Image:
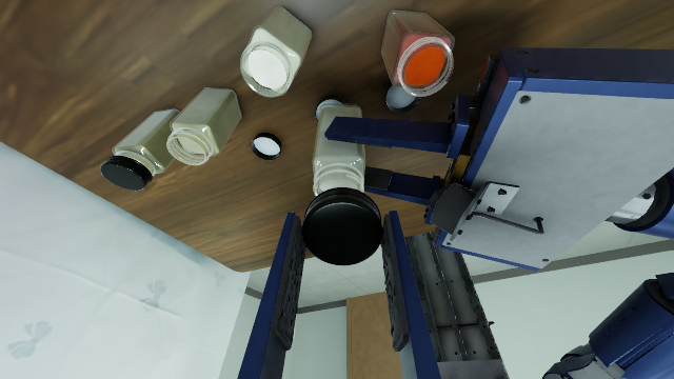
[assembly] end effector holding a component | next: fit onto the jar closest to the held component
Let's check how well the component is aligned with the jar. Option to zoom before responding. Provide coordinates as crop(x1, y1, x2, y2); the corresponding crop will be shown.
crop(270, 40, 480, 250)
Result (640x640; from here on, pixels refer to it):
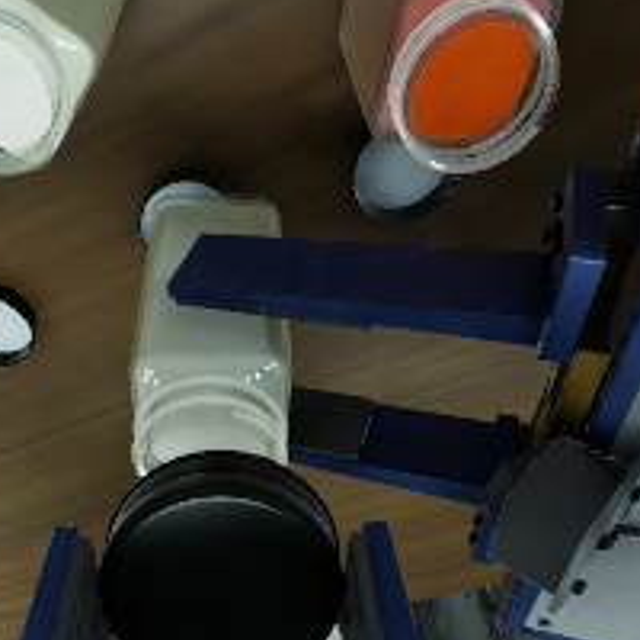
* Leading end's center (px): (221, 555)
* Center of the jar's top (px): (209, 472)
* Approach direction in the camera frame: [0.02, -0.73, 0.68]
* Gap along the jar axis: 39.4 mm
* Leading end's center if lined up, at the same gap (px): (205, 619)
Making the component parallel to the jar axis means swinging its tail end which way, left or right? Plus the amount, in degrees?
1° right
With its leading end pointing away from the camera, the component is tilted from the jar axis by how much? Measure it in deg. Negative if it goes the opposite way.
+23
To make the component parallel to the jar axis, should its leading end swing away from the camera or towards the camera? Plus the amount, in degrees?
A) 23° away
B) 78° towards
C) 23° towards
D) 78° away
C
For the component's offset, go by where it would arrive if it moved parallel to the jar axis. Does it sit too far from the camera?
No.
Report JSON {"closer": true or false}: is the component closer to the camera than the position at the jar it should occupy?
{"closer": true}
